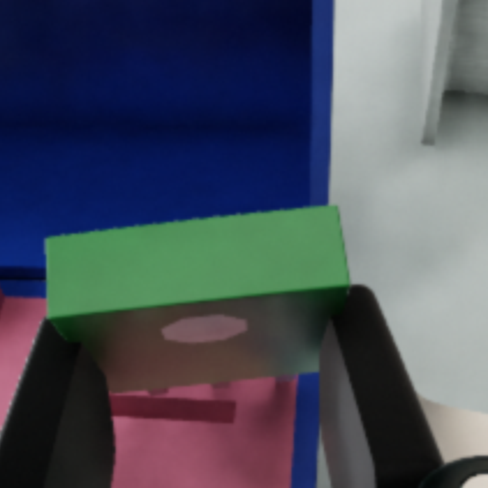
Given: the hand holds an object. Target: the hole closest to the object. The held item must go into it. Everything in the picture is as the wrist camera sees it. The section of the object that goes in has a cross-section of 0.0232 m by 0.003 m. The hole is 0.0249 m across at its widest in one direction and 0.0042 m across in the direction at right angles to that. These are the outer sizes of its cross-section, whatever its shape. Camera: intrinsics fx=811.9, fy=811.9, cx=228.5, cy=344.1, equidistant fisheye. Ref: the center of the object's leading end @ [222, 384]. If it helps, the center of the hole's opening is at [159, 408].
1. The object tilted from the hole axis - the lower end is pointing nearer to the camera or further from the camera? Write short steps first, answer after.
Lower end at [222, 384]
50 mm back along its center line: [197, 274]
If it were straight, that would be at [186, 174]
The difference has a component of 90.1 px nearer to the camera
At about 7.18 px/mm, that's 90.1 / 7.18 = 12.5 mm
Its top leans asin(12.5 / 50) = 14° that way, so its lower end points further from the camera
Answer: Further

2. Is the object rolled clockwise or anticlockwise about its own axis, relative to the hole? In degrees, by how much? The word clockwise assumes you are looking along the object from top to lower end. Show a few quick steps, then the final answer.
Across its lower end, its midline runs from [155, 391] to [288, 377]
Matched to the hole, that would run from [156, 380] to [288, 389]
So it's rolled about 10° anticlockwise
Answer: 10 degrees anticlockwise

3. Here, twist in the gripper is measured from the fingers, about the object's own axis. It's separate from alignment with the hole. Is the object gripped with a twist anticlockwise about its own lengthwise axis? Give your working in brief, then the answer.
Across its lower end, its midline runs from [155, 391] to [288, 377]
Square in the fingers, that would run from [155, 389] to [288, 380]
So it's rolled about 2° anticlockwise
Answer: Yes

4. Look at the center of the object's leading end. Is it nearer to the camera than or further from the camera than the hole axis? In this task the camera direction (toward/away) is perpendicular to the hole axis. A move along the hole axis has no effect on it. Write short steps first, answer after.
Lower end at [222, 384], hole at [159, 408]
Gap along the axis ≈ 1.2 mm
Pushed straight in, it lands at [222, 388]
Its miss has a component of 4.2 px further from the camera
Scale that way ≈ 5.44 px/mm
Offset = 4.2 / 5.44 = 0.8 mm
Answer: Further

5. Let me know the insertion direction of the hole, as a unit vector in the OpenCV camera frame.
[0.07, 0.51, 0.86]

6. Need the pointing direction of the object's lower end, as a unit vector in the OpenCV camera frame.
[0.04, 0.28, 0.96]

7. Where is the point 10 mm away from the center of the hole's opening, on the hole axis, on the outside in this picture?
[150, 379]

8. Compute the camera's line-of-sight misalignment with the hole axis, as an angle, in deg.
28
